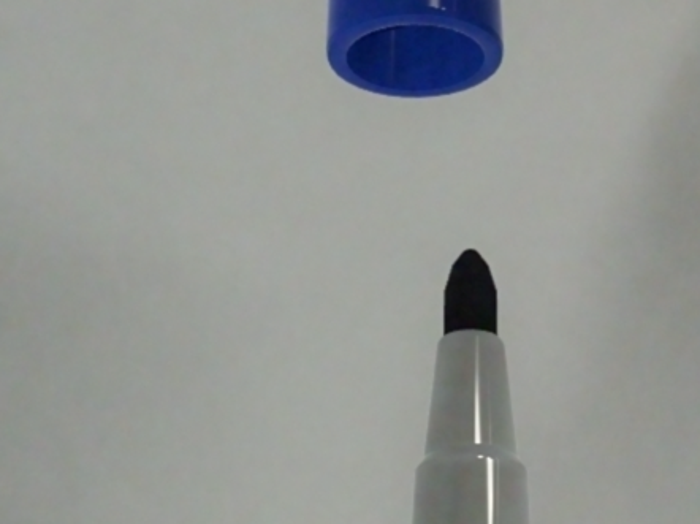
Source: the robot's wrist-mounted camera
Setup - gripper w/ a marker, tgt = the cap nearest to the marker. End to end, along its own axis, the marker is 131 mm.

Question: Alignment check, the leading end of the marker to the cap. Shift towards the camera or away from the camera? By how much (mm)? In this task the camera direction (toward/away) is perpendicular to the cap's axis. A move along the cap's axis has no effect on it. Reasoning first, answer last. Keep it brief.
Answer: Leading end at (470, 251), cap at (415, 60)
Gap along the axis ≈ 11.6 mm
Pushed straight in, it lands at (467, 124)
Its miss has a component of 64.8 px away from the camera
Scale that way ≈ 5.41 px/mm
Offset = 64.8 / 5.41 = 12.0 mm
Final answer: Towards, 12.0 mm

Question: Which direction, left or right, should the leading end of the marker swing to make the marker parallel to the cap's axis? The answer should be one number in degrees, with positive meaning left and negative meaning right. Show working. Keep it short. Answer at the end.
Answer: Leading end at (470, 251)
20 mm back along its center line: (471, 472)
If it were straight, that would be at (476, 481)
The difference has a component of 5.4 px left
At about 12.27 px/mm, that's 5.4 / 12.27 = 0.4 mm
Its rear end leans asin(0.4 / 20) = 1° that way, so its leading end points right
Final answer: 1

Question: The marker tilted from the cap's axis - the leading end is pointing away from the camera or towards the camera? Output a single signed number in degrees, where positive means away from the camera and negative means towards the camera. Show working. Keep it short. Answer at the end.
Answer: If it were straight, the marker would be seen about 71° from end-on
It's seen about 62° from end-on
Its rear end leans 71 - 62 = 9° towards the camera, so its leading end points away from the camera
Final answer: 9

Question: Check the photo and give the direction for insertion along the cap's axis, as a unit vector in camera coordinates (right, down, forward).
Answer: [-0.02, -0.98, 0.20]

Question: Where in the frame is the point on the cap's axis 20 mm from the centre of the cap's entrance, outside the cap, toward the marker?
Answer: (419, 306)

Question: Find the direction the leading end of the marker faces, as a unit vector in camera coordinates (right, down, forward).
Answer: [0.00, -0.94, 0.35]

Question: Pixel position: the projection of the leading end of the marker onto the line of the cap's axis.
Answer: (417, 200)
